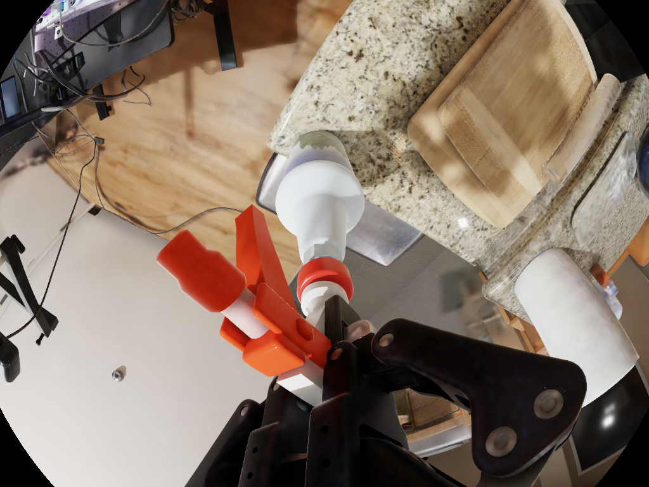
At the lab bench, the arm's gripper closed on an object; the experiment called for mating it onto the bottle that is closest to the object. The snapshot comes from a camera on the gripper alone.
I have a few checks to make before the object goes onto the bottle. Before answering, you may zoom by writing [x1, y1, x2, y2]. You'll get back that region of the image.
[260, 220, 360, 320]
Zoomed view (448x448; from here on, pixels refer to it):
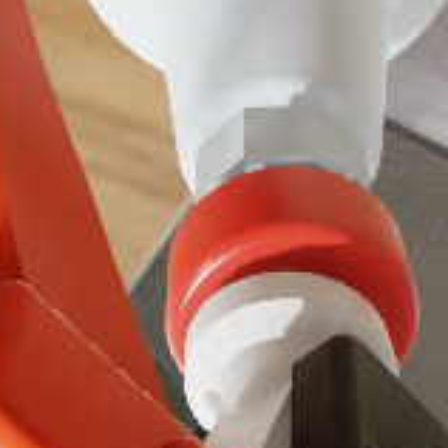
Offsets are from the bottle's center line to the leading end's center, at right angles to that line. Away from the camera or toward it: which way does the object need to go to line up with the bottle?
away
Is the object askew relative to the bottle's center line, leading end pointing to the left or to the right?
left
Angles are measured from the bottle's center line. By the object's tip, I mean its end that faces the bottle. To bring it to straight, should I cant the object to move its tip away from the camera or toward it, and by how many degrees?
Tip toward the camera, 11°
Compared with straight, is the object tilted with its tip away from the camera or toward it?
It's tilted with its tip away from the camera.
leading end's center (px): [286, 269]
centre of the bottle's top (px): [283, 221]
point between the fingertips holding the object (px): [306, 445]
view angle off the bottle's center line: 44 deg
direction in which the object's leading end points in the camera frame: [-0.07, -0.44, 0.90]
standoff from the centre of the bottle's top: 11.7 mm
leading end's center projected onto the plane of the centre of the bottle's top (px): [284, 212]
